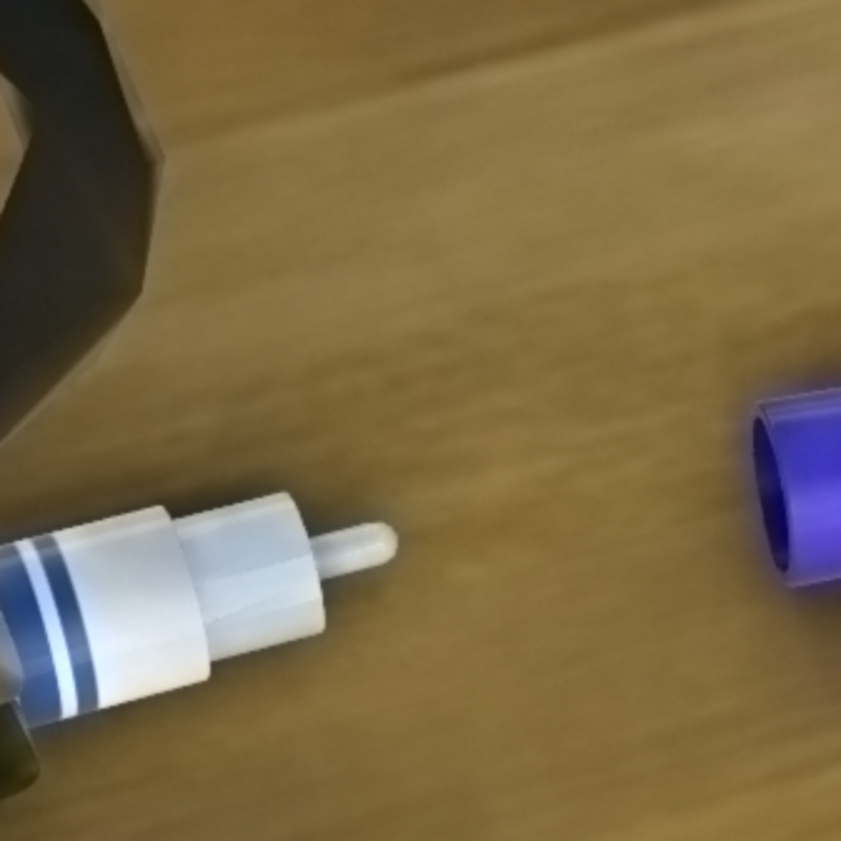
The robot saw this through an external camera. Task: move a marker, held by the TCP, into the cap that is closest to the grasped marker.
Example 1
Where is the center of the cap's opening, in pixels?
[771, 494]

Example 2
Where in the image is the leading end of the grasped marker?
[397, 537]

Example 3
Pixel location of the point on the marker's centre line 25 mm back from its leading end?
[87, 619]

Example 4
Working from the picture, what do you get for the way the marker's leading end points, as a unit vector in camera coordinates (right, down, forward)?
[0.93, -0.26, 0.26]

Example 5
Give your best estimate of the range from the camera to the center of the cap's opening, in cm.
39.9 cm

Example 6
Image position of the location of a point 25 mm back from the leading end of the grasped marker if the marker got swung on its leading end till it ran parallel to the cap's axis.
[79, 593]

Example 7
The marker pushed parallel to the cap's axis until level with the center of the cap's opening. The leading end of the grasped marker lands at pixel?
[771, 471]

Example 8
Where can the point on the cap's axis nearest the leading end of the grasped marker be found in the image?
[399, 560]

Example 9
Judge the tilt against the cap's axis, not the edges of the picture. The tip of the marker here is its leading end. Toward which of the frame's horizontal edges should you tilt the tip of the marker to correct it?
Toward the bottom edge

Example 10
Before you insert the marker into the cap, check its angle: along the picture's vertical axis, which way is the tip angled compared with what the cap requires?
Up

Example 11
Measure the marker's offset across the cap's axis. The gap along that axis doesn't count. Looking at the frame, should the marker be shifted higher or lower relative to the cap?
Lower

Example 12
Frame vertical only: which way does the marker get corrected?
Toward the bottom

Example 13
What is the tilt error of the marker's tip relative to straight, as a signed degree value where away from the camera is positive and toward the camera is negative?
+6°

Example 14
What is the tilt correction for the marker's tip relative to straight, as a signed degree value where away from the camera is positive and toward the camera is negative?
-6°

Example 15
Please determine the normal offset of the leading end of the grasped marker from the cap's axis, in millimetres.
2.9 mm
